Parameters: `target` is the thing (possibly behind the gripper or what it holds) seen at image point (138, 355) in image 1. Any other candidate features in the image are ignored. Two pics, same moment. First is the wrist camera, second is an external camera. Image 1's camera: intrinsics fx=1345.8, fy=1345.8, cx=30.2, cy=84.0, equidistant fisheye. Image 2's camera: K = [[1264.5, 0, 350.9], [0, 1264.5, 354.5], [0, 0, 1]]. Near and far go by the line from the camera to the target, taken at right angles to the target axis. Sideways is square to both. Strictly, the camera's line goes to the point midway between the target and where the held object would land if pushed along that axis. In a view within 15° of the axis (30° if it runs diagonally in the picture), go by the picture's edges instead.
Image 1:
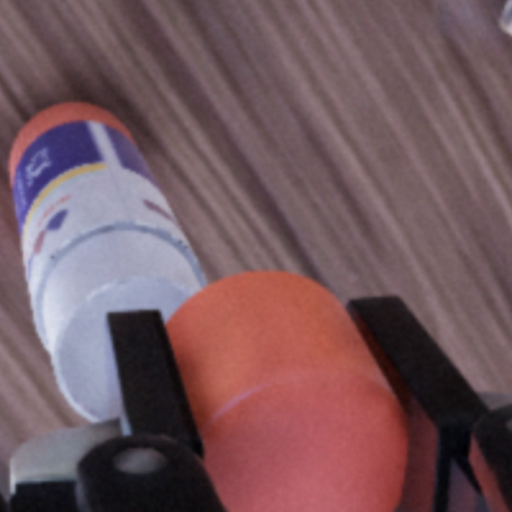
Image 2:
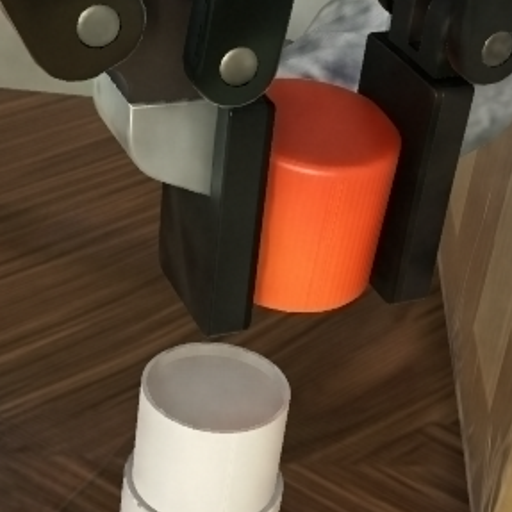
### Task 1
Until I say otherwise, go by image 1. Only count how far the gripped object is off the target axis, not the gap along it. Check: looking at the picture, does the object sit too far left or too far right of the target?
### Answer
Too far right
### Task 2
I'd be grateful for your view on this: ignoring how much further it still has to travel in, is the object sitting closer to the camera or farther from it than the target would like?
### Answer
closer
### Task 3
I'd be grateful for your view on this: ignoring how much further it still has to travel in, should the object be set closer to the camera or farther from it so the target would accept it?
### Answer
farther
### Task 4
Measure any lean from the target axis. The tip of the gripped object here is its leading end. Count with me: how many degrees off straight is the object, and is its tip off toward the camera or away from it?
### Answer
4 degrees, toward the camera.
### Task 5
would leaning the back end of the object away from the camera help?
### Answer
no
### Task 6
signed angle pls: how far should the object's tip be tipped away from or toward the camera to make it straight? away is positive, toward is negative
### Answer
+4°
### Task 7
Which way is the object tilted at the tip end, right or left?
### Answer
Right
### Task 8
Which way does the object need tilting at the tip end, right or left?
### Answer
Left
